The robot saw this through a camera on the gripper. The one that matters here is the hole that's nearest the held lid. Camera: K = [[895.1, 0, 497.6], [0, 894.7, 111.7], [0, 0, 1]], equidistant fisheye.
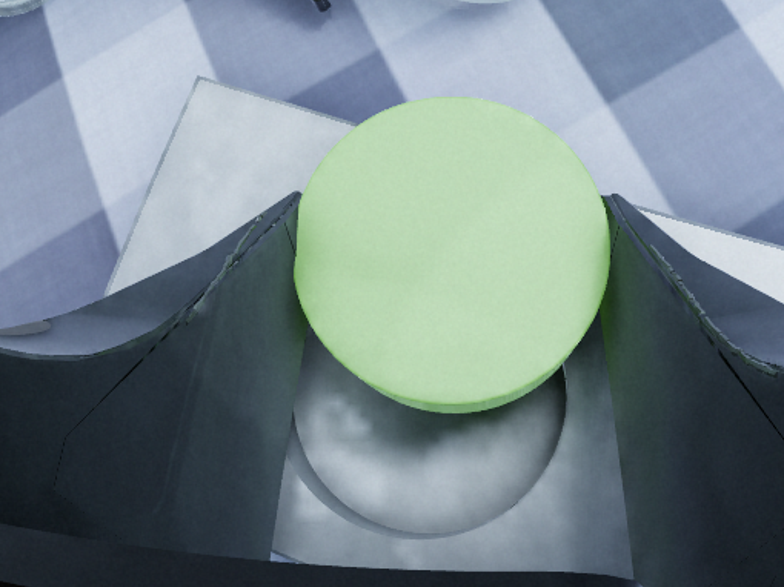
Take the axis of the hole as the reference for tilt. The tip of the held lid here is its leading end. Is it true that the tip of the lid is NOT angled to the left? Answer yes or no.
no
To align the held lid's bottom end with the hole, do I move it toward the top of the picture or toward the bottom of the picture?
Down
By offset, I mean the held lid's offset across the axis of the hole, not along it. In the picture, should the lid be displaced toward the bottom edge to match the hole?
Yes
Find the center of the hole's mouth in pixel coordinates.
(416, 391)
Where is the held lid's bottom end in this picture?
(454, 273)
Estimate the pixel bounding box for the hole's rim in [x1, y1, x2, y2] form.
[273, 247, 567, 539]
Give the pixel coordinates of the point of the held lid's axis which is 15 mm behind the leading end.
(451, 253)
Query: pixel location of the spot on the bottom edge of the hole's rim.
(414, 539)
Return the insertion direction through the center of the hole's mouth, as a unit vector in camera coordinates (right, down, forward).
[0.07, 0.37, 0.93]
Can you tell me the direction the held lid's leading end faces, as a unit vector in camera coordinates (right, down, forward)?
[-0.02, 0.39, 0.92]
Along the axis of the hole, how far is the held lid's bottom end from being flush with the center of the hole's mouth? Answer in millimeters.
Hard to tell when looking along the axis: probably 0 to 10 mm. A side view would help.
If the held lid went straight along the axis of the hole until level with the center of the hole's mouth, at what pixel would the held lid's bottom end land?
(457, 279)
